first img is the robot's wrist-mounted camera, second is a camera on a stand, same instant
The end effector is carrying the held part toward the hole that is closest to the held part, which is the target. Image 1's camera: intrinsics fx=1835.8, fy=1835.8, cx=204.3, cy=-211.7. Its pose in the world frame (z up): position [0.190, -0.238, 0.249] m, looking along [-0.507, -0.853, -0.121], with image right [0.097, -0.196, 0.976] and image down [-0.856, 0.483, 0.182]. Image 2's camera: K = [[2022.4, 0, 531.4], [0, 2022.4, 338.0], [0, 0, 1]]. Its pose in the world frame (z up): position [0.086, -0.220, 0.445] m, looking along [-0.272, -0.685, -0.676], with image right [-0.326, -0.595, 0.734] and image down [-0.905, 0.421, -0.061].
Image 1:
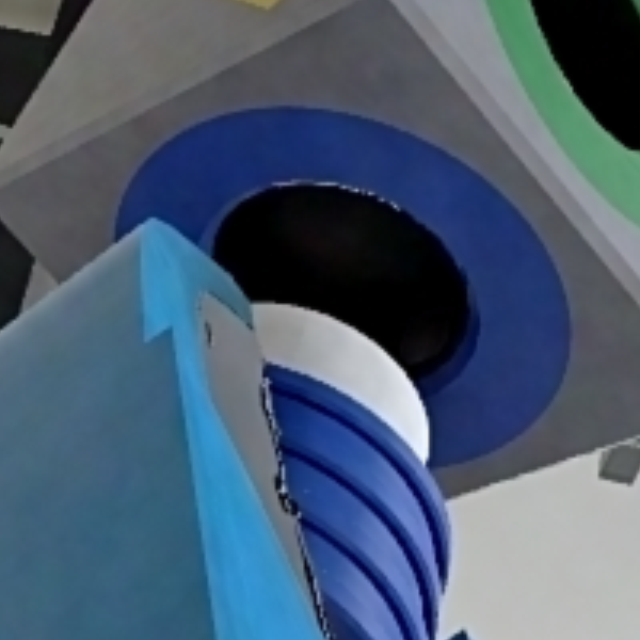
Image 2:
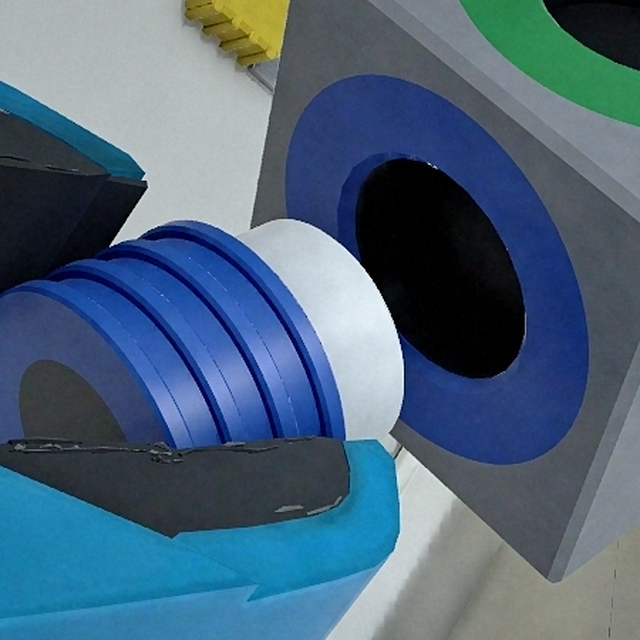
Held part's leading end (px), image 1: [292, 409]
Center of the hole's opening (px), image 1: [334, 297]
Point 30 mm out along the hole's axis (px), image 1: [268, 486]
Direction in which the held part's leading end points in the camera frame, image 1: [0.28, -0.41, 0.87]
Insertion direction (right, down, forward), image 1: [0.30, -0.46, 0.84]
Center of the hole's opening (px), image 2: [428, 275]
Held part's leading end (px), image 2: [323, 331]
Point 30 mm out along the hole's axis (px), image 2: [263, 370]
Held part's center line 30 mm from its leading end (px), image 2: [140, 422]
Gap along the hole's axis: 19 mm
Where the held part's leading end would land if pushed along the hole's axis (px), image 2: [426, 272]
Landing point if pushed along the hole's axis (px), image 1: [332, 294]

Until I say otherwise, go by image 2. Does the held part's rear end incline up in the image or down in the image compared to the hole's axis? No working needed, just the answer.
Up

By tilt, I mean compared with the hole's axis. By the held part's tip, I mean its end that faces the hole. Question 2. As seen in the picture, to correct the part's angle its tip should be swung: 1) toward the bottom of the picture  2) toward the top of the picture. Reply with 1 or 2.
2

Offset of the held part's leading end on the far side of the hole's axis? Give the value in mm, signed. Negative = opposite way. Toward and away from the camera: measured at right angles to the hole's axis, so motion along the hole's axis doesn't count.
0

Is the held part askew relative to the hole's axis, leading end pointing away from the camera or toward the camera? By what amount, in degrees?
Away, 2°
